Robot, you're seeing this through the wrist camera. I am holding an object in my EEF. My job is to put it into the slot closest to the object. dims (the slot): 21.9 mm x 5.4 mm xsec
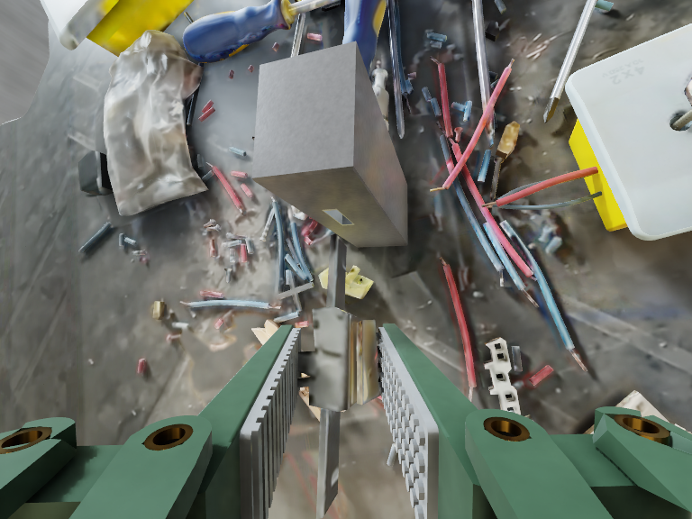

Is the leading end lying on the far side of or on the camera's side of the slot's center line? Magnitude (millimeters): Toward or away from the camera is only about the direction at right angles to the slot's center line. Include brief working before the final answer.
Leading end at (339, 240), slot at (339, 218)
Gap along the axis ≈ 8.8 mm
Pushed straight in, it lands at (339, 221)
Its miss has a component of 3.2 px away from the camera
Scale that way ≈ 0.62 px/mm
Offset = 3.2 / 0.62 = 5.2 mm
=> Far side, 5.2 mm
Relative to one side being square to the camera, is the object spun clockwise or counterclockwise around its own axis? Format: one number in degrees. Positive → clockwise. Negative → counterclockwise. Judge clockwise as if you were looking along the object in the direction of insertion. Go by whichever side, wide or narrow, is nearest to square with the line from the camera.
-15
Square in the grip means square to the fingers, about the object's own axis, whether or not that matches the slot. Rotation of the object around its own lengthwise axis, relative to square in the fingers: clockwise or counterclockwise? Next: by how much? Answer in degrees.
Counterclockwise, 15°
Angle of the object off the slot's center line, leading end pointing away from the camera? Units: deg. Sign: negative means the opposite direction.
+7
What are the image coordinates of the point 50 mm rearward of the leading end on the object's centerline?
(336, 361)
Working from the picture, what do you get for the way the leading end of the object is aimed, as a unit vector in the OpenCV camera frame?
[0.02, -0.97, 0.26]
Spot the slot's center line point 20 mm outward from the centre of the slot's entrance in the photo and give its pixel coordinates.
(338, 264)
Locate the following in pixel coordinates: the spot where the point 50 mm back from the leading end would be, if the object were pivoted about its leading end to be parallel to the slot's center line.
(335, 359)
